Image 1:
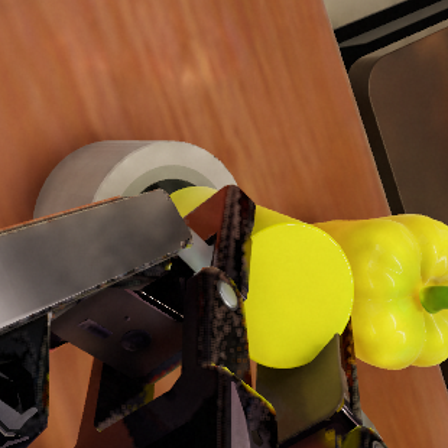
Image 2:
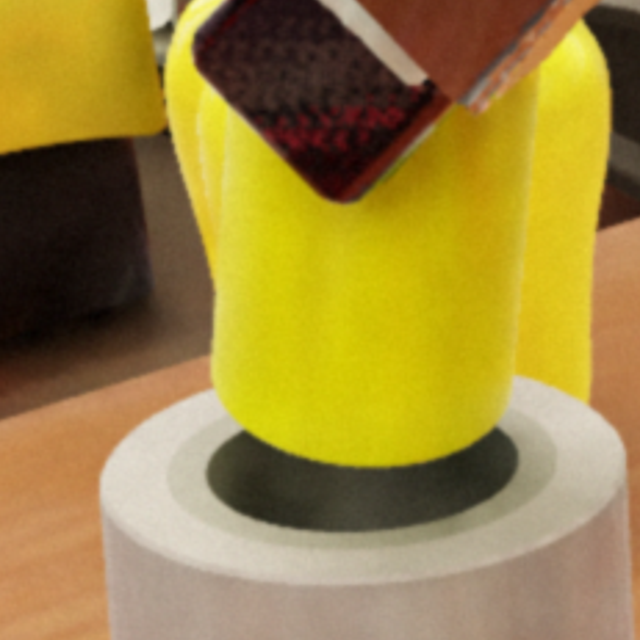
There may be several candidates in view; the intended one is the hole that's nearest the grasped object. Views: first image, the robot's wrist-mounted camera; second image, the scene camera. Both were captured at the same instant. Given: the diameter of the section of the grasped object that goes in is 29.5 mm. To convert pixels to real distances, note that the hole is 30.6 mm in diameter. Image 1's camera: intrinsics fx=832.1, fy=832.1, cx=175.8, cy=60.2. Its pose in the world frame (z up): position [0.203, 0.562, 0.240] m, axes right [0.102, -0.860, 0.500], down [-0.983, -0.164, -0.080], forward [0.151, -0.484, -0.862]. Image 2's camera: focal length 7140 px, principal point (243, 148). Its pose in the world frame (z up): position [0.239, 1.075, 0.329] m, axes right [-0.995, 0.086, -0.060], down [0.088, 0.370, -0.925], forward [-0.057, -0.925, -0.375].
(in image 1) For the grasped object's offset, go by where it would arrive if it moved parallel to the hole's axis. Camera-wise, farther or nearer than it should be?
Farther

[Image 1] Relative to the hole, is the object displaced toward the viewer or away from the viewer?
Away from the viewer

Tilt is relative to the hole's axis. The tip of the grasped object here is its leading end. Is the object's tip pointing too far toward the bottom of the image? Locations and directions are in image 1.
No

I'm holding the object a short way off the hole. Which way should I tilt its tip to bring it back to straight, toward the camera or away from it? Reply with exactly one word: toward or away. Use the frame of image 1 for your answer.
toward
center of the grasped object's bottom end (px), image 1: (195, 241)
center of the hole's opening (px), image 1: (171, 235)
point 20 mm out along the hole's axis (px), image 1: (211, 242)
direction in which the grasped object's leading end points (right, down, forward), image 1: [-0.30, 0.02, 0.95]
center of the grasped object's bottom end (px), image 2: (361, 380)
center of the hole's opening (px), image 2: (362, 465)
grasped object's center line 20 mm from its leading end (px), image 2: (373, 210)
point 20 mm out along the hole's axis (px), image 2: (351, 277)
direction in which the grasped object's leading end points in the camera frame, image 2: [-0.05, 0.83, 0.55]
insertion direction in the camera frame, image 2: [0.06, 0.93, 0.38]
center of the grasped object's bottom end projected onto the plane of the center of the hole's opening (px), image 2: (365, 451)
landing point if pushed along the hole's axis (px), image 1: (181, 238)

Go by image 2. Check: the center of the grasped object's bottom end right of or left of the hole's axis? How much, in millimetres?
right, 0.4 mm
